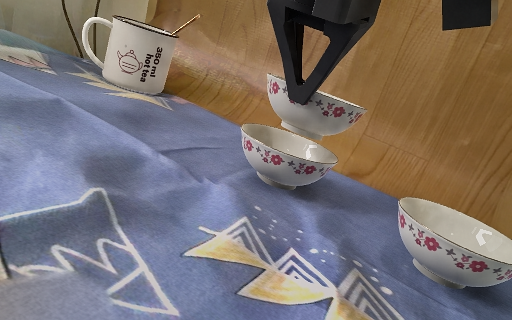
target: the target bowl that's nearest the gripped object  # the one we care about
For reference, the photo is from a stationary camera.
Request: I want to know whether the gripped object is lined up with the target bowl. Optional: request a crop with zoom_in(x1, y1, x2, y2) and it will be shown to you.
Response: zoom_in(200, 50, 420, 270)
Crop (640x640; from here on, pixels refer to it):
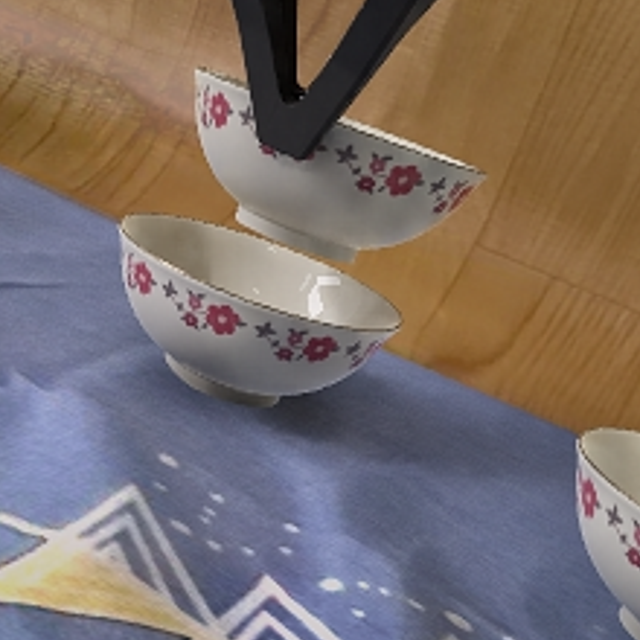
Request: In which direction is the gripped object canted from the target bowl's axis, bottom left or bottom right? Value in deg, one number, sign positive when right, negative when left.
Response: -1
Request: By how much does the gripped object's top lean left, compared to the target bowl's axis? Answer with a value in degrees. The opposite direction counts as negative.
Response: -1
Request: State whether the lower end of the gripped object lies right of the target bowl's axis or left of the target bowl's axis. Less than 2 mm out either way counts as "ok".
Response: Right
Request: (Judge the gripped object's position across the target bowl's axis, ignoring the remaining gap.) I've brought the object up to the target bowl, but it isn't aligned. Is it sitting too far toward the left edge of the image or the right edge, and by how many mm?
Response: The right edge, 6.3 mm
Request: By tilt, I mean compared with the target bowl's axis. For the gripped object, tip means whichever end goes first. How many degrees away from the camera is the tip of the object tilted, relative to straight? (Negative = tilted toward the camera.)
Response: -3°
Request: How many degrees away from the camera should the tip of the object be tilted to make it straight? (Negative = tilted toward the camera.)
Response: 3°
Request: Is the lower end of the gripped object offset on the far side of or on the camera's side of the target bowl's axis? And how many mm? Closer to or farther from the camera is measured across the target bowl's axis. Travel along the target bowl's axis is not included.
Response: Can't tell exactly from this view: somewhere between 4.0 mm to the camera's side and 14.0 mm to the far side. A closer look or another angle would help.
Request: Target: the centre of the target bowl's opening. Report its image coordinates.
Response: (261, 268)
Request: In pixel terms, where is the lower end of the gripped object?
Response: (294, 239)
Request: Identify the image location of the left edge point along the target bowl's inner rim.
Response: (126, 219)
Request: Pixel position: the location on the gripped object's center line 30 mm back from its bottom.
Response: (331, 144)
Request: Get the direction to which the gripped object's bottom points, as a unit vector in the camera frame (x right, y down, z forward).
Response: [-0.34, 0.92, 0.22]
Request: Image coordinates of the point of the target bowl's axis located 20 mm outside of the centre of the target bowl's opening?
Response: (284, 207)
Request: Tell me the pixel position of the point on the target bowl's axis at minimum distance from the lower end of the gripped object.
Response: (275, 231)
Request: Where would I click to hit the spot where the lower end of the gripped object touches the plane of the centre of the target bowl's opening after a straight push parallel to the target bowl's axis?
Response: (280, 276)
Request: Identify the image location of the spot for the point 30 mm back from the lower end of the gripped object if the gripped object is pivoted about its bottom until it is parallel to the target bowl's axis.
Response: (329, 144)
